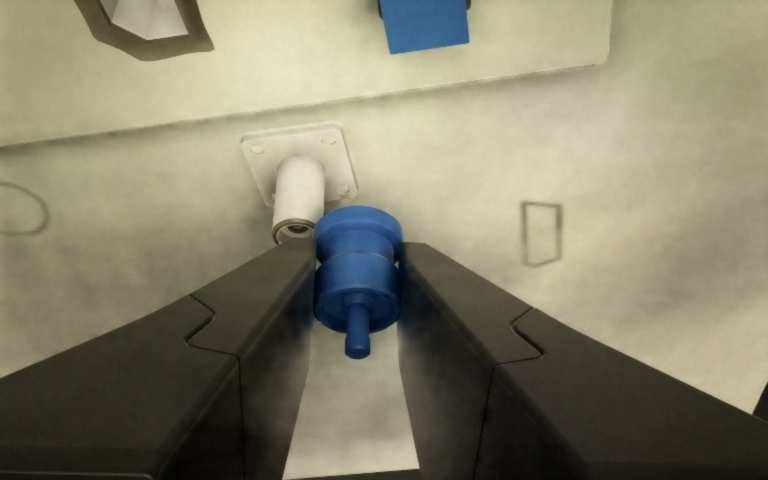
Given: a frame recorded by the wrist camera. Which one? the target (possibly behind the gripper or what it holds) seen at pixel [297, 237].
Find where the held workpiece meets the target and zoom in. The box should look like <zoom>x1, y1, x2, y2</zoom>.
<zoom>220, 150, 520, 450</zoom>
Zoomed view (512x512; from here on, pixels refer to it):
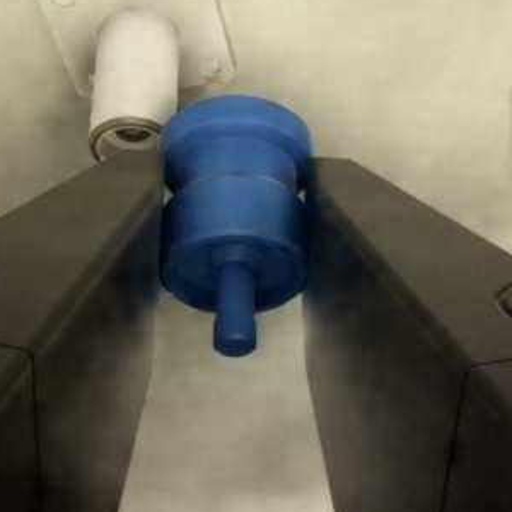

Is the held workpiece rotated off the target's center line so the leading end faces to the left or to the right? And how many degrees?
0.2 degrees right

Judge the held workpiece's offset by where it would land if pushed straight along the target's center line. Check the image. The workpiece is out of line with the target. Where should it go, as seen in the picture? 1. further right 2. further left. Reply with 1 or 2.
2

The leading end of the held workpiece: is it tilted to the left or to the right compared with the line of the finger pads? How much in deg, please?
0.8 degrees left

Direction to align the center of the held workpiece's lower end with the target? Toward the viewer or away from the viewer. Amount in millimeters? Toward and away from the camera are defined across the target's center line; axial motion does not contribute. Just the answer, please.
3 mm away

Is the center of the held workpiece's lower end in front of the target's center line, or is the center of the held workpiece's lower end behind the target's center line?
In front

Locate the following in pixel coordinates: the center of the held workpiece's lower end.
(235, 142)

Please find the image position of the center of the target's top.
(131, 149)

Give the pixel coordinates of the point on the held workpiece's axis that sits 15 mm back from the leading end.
(235, 275)

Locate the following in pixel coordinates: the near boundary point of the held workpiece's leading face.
(239, 91)

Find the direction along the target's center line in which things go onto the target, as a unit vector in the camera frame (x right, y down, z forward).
[-0.02, -0.78, 0.62]

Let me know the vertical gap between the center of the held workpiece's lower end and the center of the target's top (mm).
1

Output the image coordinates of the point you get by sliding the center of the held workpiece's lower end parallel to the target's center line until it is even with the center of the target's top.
(235, 130)
